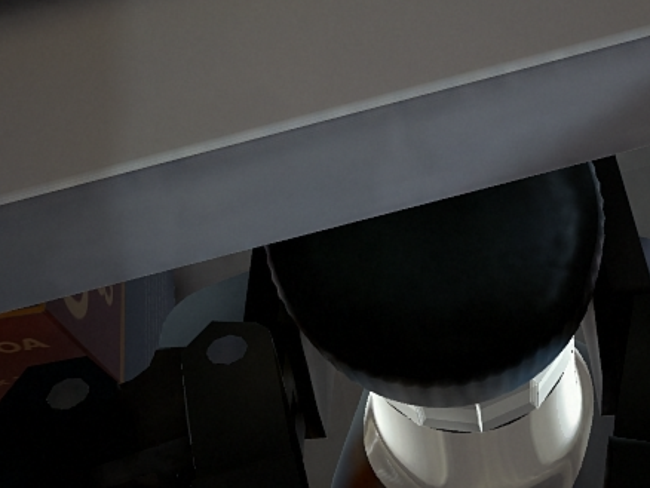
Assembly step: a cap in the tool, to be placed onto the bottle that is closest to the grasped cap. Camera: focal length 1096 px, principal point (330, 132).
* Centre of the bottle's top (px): (458, 293)
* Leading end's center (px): (438, 248)
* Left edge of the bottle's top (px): (342, 309)
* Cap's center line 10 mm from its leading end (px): (433, 225)
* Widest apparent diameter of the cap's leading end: 312 px
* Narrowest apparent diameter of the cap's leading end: 302 px
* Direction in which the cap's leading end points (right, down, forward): [0.15, 0.39, 0.91]
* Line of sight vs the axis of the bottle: 22°
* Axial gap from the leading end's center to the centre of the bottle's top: 23.0 mm
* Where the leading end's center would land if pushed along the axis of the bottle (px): (448, 313)
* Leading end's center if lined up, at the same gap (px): (449, 227)

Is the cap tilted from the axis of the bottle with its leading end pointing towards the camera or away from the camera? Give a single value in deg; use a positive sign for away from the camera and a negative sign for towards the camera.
8

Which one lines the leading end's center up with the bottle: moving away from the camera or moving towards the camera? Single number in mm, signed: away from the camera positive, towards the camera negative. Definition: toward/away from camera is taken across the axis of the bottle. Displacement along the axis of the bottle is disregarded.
2.8

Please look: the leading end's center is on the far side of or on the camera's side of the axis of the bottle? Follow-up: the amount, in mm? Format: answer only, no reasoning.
2.8 mm to the camera's side
